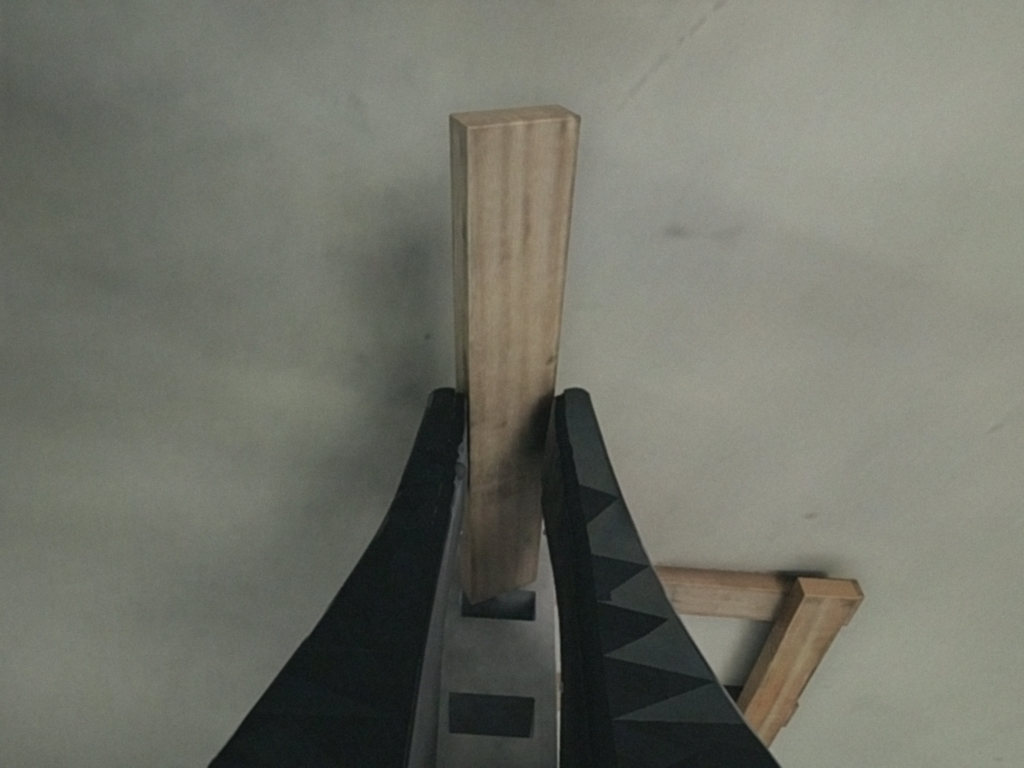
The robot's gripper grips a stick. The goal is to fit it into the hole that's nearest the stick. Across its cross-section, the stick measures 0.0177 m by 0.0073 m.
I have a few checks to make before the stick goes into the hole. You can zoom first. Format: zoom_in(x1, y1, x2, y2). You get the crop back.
zoom_in(340, 438, 670, 768)
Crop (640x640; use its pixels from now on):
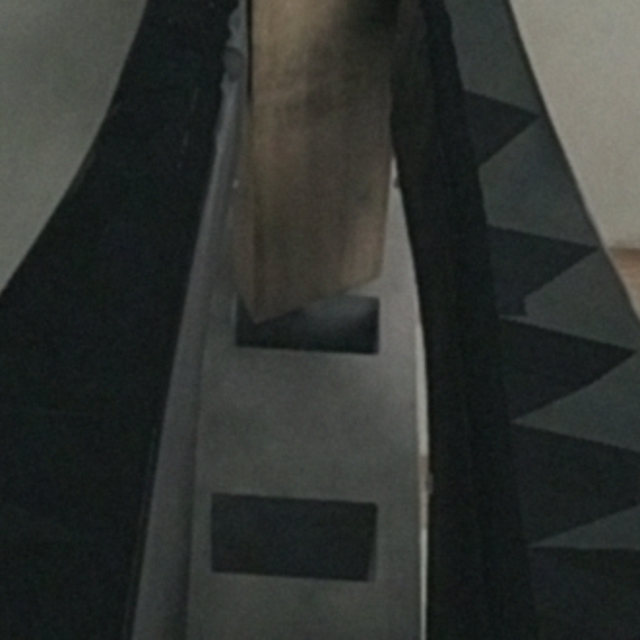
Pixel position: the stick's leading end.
[308, 279]
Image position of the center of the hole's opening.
[305, 320]
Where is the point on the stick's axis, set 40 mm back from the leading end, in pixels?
[316, 53]
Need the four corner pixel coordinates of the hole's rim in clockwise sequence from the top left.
[235, 287], [379, 296], [379, 355], [227, 346]
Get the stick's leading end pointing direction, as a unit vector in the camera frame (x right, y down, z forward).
[-0.04, 0.80, 0.60]
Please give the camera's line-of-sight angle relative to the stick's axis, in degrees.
35°
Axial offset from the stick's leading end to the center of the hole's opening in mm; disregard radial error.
6 mm
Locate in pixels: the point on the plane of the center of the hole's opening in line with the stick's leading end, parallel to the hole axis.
[306, 310]
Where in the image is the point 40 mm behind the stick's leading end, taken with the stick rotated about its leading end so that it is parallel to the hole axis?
[320, 46]
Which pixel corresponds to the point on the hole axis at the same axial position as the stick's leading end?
[307, 290]
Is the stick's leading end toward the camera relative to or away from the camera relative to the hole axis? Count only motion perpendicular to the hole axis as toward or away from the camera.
away
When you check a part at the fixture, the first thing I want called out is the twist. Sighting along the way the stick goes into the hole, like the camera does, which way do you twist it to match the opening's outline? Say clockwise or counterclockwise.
clockwise
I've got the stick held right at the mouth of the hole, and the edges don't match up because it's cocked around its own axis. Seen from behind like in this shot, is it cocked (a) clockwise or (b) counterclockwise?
b
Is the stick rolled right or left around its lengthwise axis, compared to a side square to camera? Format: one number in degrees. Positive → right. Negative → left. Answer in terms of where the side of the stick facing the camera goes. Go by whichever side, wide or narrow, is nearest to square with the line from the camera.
26
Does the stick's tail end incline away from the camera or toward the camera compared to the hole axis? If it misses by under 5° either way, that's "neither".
neither
